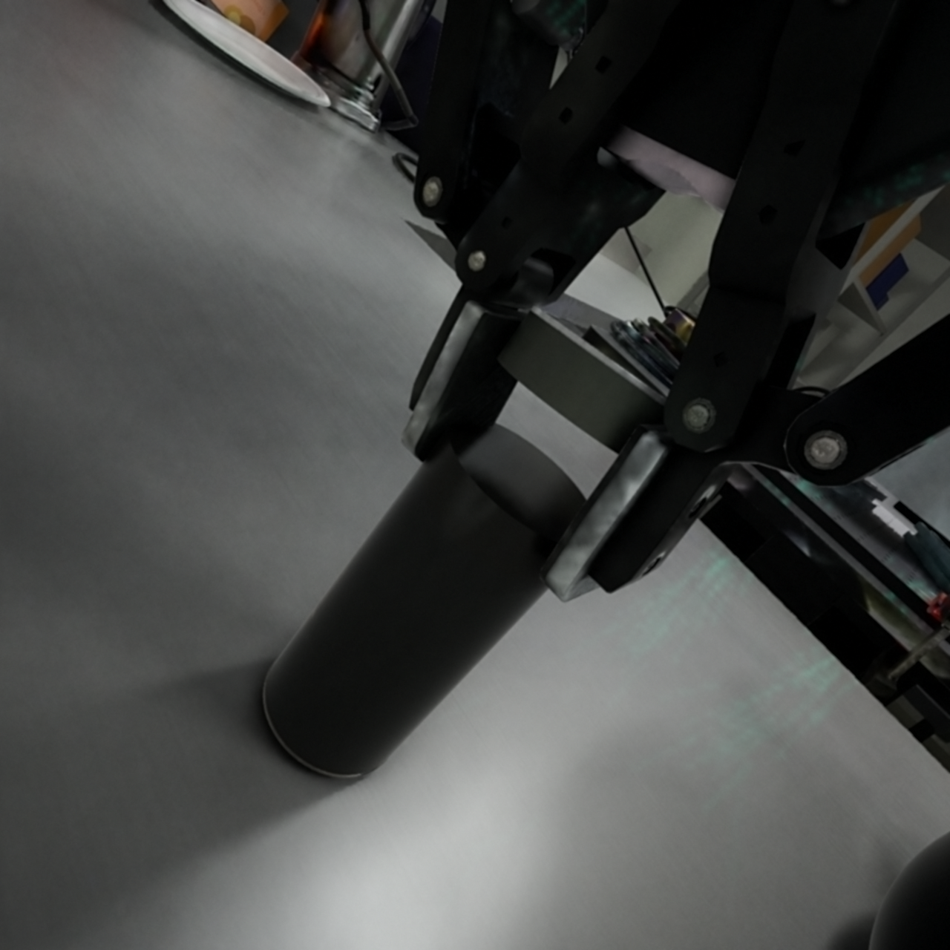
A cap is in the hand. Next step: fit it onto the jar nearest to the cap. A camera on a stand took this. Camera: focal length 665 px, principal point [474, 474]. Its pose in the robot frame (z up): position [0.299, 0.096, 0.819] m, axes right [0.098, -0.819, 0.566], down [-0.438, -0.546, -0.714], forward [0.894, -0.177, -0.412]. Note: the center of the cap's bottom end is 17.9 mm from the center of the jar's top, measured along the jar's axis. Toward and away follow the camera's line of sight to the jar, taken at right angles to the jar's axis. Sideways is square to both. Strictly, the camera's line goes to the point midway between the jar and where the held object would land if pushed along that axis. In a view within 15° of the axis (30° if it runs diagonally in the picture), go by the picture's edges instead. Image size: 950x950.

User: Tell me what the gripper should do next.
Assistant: Tilt the cap's rear end 3 degrees to the right and 10 degrees nearer to the camera, pivoting on its lower end. Then push it straight on.
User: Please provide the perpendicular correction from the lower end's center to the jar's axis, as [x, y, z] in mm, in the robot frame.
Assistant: [-0.6, -0.2, 0.0]
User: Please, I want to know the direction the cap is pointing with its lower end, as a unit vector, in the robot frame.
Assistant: [-0.18, -0.01, -0.98]
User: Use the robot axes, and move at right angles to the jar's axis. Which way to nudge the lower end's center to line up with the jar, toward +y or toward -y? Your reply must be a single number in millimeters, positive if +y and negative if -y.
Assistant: 0
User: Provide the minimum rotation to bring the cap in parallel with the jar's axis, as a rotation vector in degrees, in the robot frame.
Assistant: [1, -10, 0]
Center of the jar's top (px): [525, 477]
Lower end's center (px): [576, 414]
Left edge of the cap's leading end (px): [498, 357]
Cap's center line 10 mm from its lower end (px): [606, 374]
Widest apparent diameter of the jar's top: 185 px
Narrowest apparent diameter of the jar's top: 69 px
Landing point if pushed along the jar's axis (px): [525, 475]
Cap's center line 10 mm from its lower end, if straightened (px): [607, 376]
